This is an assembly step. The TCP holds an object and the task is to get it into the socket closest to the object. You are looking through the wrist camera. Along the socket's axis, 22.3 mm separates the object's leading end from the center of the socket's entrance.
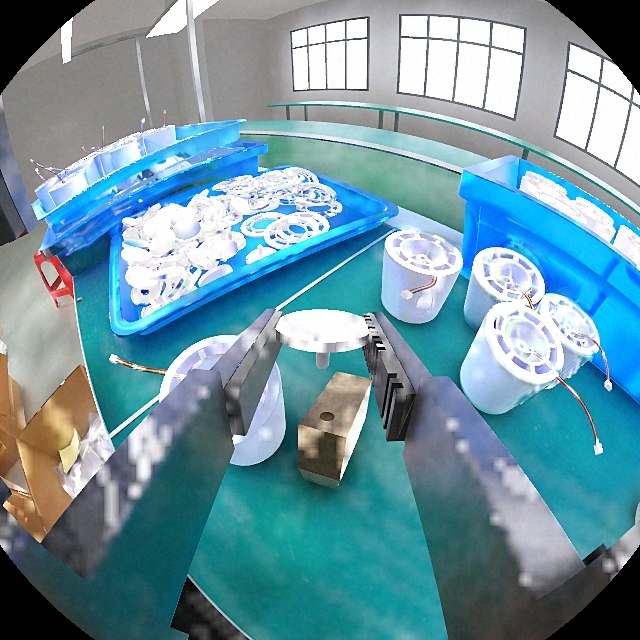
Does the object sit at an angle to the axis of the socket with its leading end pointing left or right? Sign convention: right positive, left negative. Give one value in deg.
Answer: 2

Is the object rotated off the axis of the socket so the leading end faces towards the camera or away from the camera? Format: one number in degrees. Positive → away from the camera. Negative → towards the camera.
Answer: -1

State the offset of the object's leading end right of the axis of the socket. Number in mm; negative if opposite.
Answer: -3.1

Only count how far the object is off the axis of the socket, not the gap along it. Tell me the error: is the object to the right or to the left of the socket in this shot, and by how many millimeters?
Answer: To the left, 3.1 millimeters

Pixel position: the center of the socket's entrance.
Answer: (327, 416)

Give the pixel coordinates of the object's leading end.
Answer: (322, 367)

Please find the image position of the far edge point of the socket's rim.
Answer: (327, 411)

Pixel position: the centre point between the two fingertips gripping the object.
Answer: (323, 326)

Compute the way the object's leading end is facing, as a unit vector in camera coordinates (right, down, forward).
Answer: [-0.02, 0.95, 0.30]

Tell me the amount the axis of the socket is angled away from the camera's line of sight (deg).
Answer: 51 degrees

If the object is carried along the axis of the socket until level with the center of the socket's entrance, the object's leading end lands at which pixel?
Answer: (319, 416)

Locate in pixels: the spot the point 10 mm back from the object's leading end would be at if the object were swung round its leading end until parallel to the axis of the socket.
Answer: (324, 340)
